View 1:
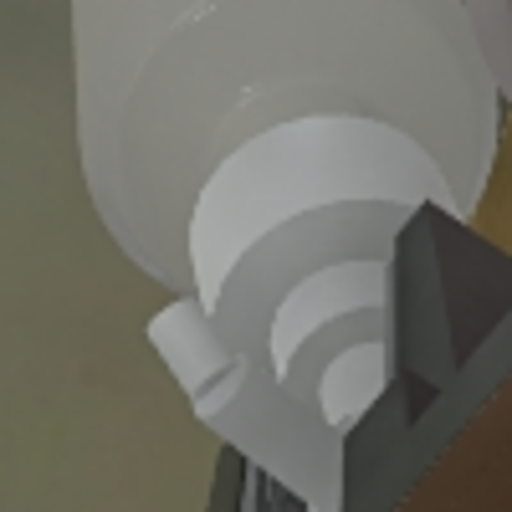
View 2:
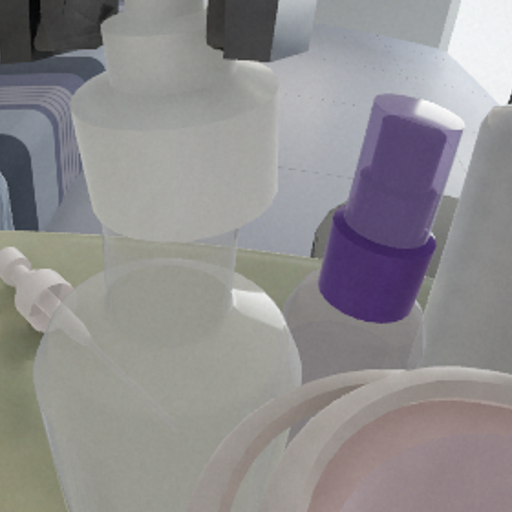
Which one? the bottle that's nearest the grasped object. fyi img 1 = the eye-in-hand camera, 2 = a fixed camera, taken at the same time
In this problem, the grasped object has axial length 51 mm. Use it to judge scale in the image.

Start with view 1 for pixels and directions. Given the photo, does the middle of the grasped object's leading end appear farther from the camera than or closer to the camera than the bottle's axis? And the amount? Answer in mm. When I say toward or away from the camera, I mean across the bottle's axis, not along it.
1.9 mm closer
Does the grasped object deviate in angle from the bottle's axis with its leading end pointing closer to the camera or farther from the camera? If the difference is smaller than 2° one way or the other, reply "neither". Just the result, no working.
Closer
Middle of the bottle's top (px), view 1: (305, 172)
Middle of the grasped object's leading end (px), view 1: (321, 227)
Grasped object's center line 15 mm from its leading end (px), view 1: (346, 313)
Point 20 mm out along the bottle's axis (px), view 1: (329, 251)
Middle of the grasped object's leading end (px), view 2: (184, 189)
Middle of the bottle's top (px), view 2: (168, 299)
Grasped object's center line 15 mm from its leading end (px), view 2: (176, 87)
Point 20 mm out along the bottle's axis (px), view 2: (172, 182)
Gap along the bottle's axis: 18.4 mm
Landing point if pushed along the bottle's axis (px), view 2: (179, 295)
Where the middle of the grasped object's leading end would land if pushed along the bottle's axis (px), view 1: (299, 156)
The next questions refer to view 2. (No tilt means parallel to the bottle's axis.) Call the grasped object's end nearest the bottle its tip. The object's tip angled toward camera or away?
away
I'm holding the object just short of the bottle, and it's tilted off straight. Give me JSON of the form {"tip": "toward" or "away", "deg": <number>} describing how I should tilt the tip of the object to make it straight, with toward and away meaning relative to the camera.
{"tip": "toward", "deg": 3.2}
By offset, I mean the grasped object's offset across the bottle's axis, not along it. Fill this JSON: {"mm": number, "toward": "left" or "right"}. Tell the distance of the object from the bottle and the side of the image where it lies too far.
{"mm": 1.6, "toward": "right"}
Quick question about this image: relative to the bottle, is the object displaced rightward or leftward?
It's displaced rightward.
